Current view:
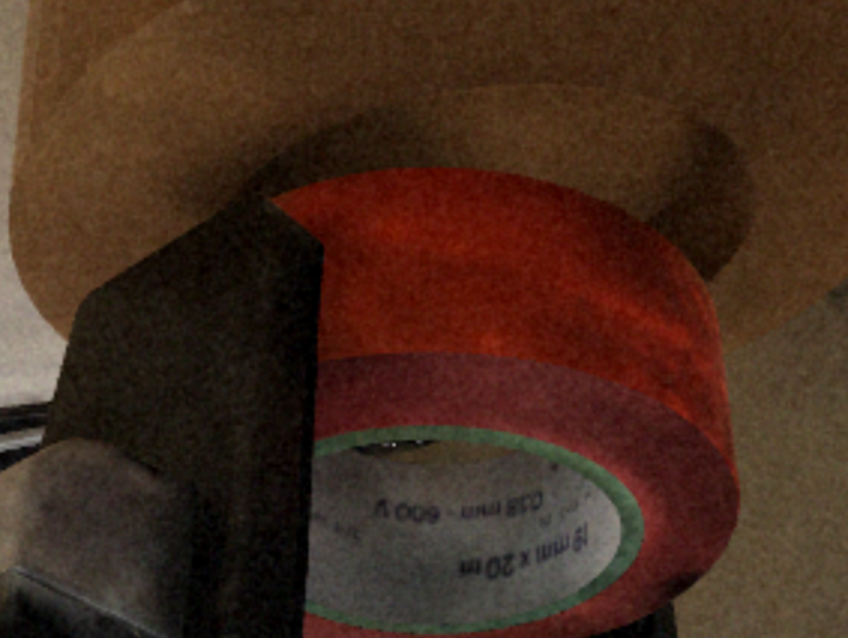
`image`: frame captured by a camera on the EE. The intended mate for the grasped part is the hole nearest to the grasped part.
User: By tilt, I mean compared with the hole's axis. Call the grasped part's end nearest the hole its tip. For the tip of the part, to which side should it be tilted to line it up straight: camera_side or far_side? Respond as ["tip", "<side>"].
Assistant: ["tip", "camera_side"]
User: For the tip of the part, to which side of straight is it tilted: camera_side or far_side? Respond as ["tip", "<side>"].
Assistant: ["tip", "far_side"]
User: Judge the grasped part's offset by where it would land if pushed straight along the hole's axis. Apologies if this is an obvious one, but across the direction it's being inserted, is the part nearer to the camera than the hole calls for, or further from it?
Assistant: further
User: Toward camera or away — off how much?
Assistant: 1.9 mm away from the camera.
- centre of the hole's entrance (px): (486, 254)
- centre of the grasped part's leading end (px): (438, 367)
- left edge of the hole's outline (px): (214, 296)
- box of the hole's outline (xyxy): [209, 84, 756, 372]
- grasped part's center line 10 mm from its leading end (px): (439, 455)
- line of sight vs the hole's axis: 60.6°
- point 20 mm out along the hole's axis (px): (518, 447)
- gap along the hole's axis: 0.0102 m
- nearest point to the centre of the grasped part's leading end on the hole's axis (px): (502, 348)
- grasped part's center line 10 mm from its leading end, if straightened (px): (451, 466)
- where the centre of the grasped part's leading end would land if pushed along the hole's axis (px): (425, 273)
